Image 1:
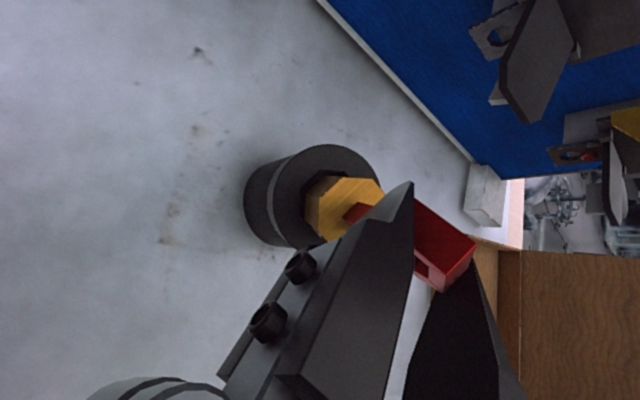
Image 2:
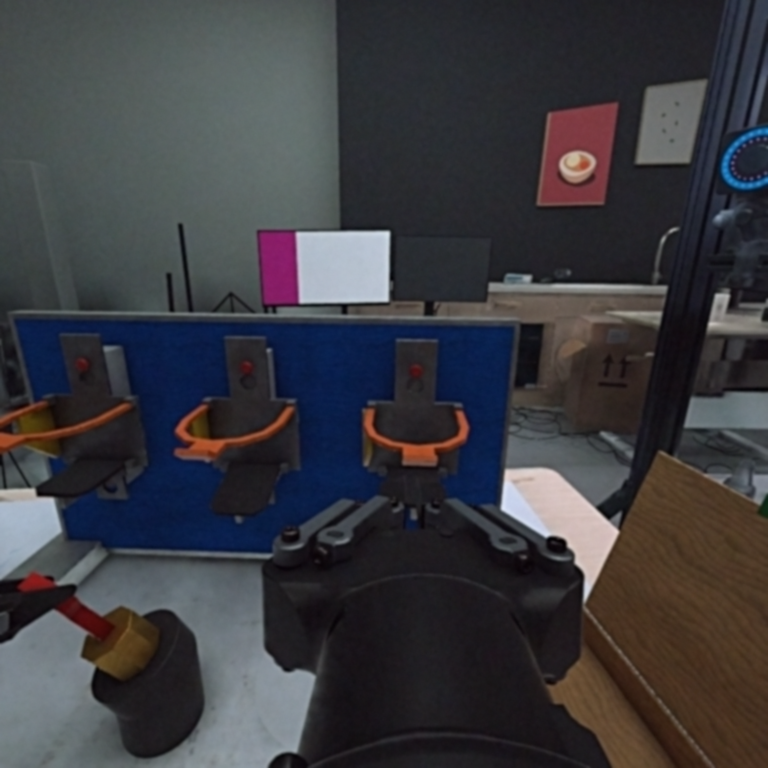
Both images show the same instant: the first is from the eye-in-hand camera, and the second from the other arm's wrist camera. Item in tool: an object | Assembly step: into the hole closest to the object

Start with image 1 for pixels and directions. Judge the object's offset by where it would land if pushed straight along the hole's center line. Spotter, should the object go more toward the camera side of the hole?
Yes
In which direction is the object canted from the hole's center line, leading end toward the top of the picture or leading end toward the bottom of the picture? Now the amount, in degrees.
up, 4 deg
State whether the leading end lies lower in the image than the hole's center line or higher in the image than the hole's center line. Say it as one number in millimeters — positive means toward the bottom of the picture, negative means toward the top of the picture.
2.5
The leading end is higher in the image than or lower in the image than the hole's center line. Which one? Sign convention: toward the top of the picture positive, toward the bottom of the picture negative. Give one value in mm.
-2.5
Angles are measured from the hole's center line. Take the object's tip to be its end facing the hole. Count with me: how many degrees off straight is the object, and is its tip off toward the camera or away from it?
3 degrees, away from the camera.
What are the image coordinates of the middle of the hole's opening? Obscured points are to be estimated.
[330, 202]
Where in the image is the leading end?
[335, 207]
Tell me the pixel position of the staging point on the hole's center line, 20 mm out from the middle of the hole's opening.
[344, 203]
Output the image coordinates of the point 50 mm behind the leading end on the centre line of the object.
[372, 222]
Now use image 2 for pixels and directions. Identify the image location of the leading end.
[137, 652]
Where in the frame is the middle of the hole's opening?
[136, 651]
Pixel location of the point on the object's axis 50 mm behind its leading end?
[86, 619]
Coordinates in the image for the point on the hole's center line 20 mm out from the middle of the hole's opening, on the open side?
[119, 636]
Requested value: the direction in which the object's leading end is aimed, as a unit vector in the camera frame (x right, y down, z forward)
[0.33, 0.78, 0.53]
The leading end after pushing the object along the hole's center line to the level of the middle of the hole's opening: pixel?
[138, 653]
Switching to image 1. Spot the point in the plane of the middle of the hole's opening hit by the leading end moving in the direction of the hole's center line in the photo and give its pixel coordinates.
[334, 207]
